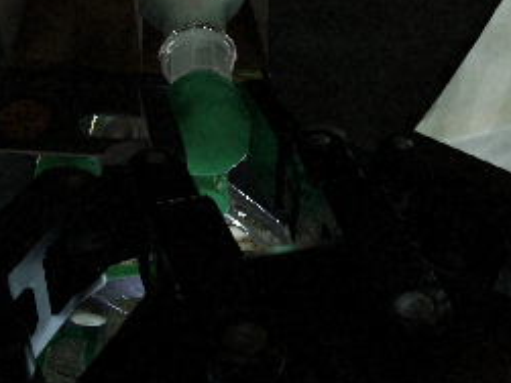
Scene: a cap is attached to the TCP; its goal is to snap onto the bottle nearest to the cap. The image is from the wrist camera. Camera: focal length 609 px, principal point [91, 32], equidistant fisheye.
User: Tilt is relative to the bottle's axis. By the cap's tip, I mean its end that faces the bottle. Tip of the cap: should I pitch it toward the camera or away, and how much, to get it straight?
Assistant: Toward, 8°
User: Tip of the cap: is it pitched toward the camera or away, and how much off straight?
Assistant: Away, 8°
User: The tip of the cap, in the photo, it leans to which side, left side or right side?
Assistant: left
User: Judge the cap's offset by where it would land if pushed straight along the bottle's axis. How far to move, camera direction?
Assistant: 4.0 mm away from the camera.
